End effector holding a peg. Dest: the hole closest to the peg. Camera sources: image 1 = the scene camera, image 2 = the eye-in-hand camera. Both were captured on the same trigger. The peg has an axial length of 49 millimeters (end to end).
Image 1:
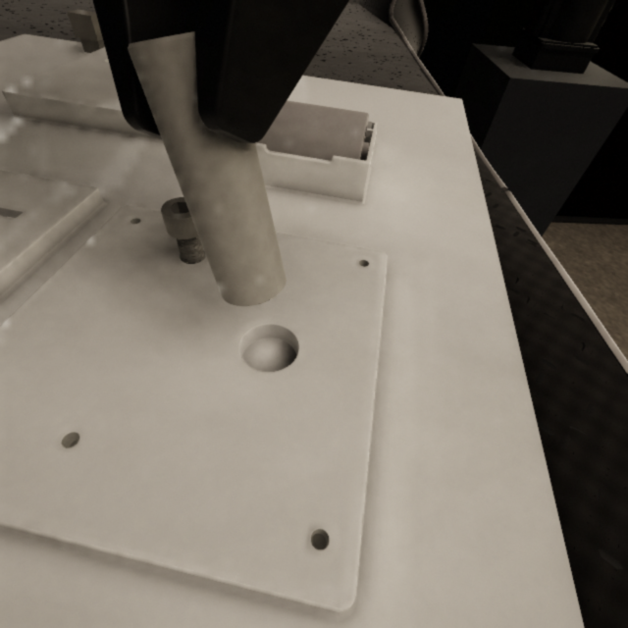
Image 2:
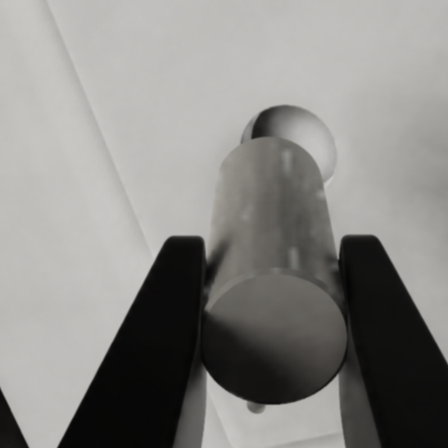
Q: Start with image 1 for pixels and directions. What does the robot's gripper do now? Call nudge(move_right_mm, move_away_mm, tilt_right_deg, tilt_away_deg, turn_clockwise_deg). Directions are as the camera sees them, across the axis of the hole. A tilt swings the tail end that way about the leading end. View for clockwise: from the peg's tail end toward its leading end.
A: nudge(3.2, -0.5, 11, -11, 0)
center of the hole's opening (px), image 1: [269, 346]
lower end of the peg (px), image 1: [254, 286]
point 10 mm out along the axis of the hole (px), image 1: [268, 324]
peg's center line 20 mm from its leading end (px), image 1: [230, 209]
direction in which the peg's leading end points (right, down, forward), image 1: [0.14, 0.76, 0.63]
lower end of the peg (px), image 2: [269, 187]
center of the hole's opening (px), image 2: [288, 154]
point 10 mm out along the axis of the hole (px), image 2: [274, 170]
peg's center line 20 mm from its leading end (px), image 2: [271, 236]
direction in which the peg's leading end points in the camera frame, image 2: [-0.09, -0.37, 0.92]
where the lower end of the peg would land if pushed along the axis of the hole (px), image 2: [304, 146]
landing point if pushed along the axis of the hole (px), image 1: [258, 345]
